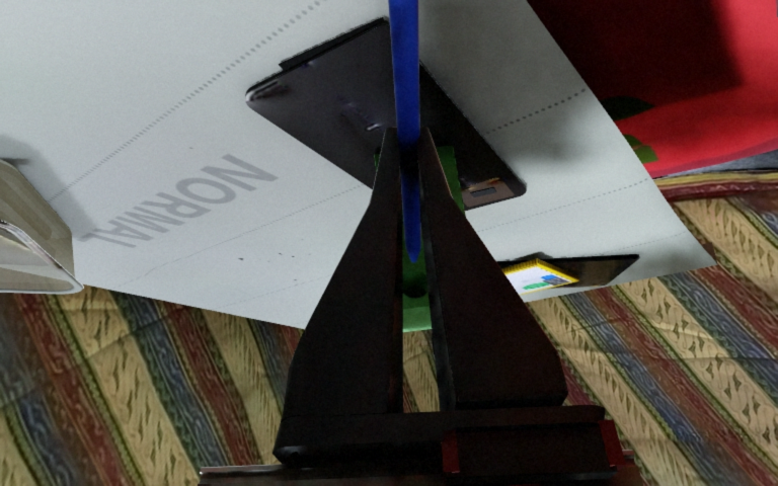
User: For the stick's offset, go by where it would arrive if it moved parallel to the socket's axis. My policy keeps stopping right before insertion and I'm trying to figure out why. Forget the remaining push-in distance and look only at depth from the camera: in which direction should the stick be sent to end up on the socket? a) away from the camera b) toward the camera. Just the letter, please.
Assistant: b
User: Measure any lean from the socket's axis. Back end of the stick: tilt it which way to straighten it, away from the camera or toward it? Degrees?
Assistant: Toward the camera, 8°
